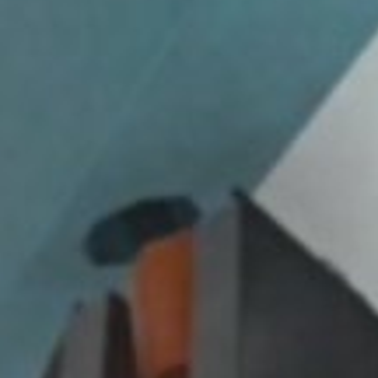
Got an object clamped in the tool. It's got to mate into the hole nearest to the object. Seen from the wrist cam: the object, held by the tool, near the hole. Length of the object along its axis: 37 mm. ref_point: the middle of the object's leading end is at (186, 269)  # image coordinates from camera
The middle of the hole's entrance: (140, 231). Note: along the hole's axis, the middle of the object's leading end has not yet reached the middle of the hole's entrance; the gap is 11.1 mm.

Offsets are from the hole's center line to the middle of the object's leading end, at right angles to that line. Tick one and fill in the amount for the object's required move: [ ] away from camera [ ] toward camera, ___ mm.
Away from camera, 10 mm
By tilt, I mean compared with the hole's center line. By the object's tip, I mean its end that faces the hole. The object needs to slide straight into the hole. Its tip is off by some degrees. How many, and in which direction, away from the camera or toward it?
19 degrees, away from the camera.
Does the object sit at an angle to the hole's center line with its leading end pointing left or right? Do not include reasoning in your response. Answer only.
right
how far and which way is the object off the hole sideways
3 mm right
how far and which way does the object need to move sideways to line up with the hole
3 mm left
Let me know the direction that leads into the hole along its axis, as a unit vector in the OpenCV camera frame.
[-0.35, -0.84, 0.42]
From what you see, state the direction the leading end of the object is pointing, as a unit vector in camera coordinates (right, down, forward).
[-0.14, -0.71, 0.69]
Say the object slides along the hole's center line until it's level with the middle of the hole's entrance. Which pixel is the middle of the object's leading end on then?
(153, 185)
